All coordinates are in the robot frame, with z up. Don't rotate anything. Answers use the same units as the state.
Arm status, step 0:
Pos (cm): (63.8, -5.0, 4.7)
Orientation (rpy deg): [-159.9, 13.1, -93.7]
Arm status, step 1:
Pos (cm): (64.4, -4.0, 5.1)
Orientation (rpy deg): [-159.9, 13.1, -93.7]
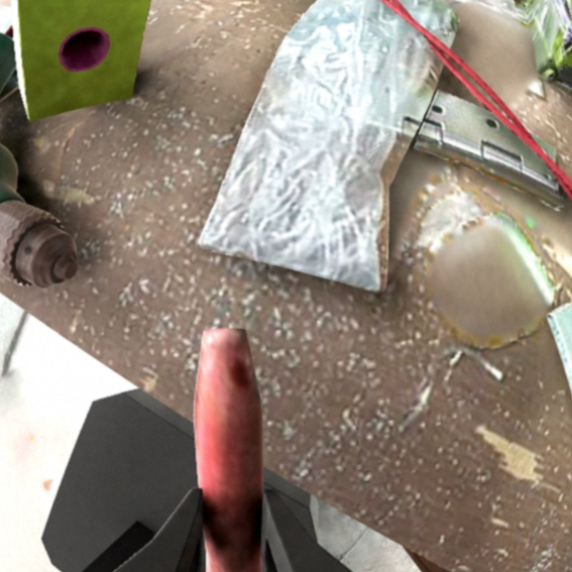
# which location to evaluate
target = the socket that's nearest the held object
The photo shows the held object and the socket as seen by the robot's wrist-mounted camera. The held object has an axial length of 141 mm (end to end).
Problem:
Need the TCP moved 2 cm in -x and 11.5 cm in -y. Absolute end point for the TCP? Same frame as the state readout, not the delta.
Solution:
(62.4, -15.5, 5.1)
